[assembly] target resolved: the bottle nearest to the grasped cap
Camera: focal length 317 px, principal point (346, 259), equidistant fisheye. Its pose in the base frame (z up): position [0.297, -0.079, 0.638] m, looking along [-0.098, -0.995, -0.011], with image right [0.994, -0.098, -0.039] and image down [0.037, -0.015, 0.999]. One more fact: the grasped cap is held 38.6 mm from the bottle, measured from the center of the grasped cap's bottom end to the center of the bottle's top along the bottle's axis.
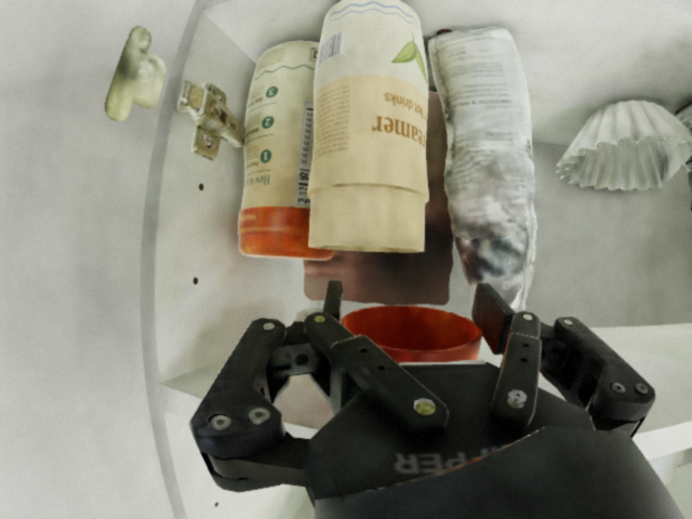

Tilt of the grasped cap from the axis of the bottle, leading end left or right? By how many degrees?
Right, 0.9°
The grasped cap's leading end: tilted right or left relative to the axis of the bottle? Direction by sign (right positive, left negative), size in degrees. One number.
0.9
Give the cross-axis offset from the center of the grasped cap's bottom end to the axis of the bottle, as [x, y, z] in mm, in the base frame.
[-25.7, -25.3, 0.0]
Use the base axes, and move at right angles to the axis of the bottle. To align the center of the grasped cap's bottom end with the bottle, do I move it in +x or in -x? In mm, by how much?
-x, 25.7 mm
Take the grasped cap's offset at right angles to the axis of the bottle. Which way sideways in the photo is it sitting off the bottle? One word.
right
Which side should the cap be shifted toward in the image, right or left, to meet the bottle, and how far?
Left, 26.6 mm
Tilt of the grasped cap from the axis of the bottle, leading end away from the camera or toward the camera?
Toward
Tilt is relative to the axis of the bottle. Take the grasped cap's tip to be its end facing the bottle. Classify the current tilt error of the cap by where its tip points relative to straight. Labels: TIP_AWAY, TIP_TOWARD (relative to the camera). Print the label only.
TIP_TOWARD
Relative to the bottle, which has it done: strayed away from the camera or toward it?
toward
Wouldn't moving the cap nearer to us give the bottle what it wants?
No
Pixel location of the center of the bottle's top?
(366, 249)
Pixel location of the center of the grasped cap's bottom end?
(411, 323)
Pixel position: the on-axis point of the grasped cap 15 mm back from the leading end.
(409, 350)
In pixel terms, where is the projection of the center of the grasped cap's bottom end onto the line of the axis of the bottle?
(364, 314)
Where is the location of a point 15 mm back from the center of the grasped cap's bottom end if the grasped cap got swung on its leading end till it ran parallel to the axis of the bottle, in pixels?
(409, 351)
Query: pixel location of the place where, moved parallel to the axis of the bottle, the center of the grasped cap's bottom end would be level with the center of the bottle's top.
(415, 249)
